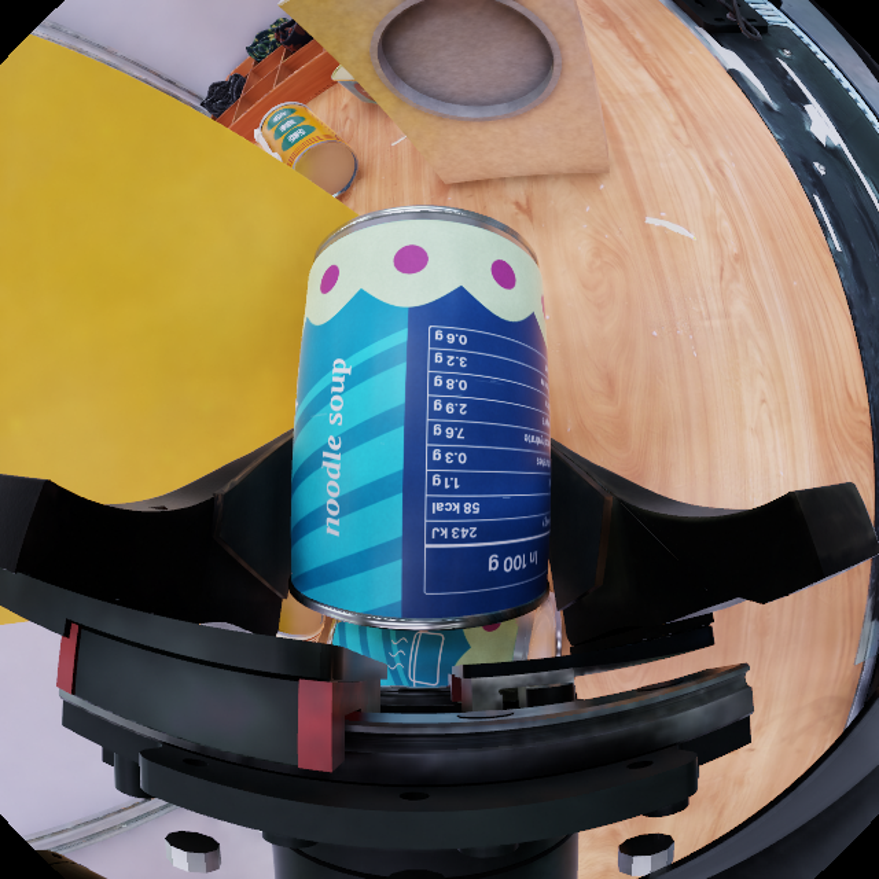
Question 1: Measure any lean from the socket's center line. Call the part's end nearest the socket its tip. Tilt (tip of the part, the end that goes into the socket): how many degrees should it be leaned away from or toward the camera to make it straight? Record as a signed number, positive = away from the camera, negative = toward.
-8.3°

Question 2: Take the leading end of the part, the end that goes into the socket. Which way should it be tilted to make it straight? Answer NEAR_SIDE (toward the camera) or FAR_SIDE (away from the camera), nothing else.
NEAR_SIDE

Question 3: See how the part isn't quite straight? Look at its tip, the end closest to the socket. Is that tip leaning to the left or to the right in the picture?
Left
